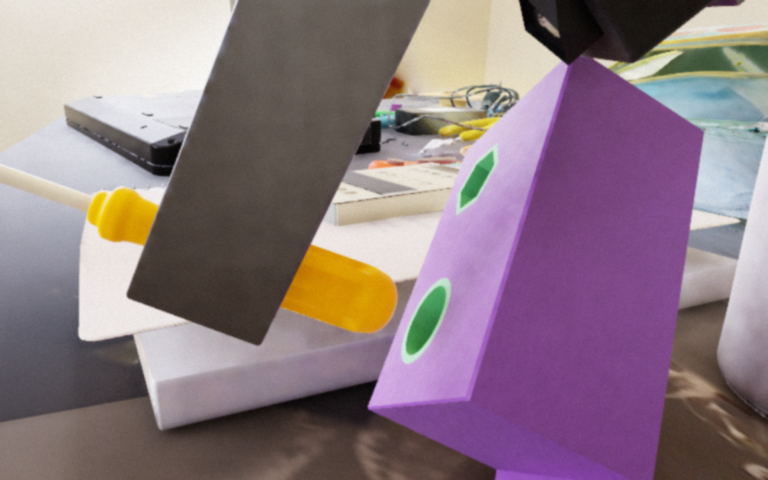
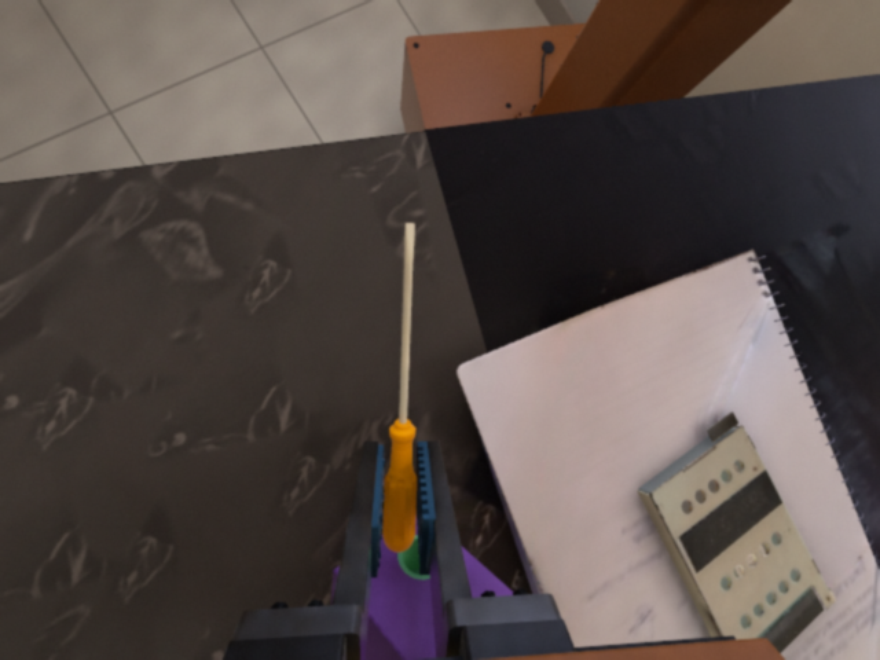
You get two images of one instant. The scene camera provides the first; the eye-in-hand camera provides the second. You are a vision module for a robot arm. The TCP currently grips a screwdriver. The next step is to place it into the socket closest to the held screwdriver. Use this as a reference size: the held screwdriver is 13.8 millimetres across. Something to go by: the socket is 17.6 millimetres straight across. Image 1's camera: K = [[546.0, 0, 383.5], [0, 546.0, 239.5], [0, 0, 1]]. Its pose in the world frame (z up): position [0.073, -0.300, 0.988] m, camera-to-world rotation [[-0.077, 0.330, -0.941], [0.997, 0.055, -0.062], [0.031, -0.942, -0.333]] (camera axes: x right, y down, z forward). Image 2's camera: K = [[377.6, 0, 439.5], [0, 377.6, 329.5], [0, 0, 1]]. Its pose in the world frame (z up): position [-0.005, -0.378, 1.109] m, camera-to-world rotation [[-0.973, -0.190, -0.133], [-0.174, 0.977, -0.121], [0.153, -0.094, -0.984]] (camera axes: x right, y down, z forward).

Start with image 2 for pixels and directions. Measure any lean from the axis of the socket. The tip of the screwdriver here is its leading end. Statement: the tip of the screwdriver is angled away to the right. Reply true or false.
true
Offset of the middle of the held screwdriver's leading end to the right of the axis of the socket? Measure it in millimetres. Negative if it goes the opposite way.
-10.8
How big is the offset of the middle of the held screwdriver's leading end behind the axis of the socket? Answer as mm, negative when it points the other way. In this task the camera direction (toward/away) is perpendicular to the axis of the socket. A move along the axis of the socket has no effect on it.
-5.5
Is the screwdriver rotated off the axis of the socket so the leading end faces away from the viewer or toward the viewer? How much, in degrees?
5.6 degrees toward
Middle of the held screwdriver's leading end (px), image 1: (390, 308)
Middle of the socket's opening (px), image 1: (425, 319)
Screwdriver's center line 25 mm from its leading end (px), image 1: (274, 268)
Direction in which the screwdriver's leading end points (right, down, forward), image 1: [0.91, 0.34, 0.22]
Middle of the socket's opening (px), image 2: (421, 556)
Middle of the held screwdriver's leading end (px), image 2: (398, 544)
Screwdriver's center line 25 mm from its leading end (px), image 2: (400, 495)
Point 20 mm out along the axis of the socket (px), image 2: (427, 523)
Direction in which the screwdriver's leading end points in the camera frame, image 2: [-0.06, 0.96, 0.27]
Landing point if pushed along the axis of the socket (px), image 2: (395, 563)
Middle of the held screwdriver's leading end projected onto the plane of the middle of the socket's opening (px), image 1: (438, 332)
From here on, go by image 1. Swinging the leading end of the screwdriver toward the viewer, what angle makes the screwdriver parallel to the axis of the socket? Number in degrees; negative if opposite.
1.9
